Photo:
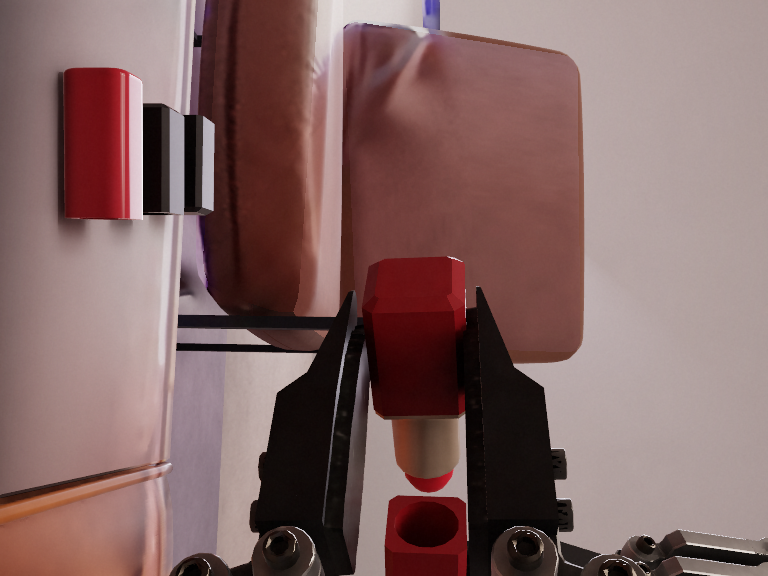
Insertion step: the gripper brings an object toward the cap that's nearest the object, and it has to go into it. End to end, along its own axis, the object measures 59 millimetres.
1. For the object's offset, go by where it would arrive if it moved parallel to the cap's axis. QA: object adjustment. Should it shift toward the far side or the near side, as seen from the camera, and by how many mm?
Far side, 4.4 mm

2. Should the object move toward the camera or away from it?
away

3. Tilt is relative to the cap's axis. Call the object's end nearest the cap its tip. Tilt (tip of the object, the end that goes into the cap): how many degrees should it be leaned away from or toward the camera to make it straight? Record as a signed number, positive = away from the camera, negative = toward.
-5°

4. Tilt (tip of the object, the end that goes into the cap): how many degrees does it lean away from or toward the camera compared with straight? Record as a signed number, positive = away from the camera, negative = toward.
5°

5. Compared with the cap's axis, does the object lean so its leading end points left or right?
right

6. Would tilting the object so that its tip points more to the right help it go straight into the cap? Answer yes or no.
no
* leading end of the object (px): (429, 483)
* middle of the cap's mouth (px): (426, 523)
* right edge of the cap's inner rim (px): (459, 524)
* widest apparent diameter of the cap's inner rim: 65 px
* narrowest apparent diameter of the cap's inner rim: 46 px
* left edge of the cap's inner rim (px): (394, 523)
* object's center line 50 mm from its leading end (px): (417, 313)
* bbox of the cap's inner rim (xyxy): [394, 501, 458, 547]
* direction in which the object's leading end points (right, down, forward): [0.08, 0.84, 0.53]
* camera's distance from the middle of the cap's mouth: 22.0 cm

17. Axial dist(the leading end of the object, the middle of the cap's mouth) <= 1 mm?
no
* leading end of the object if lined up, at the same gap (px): (426, 471)
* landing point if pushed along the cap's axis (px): (429, 536)
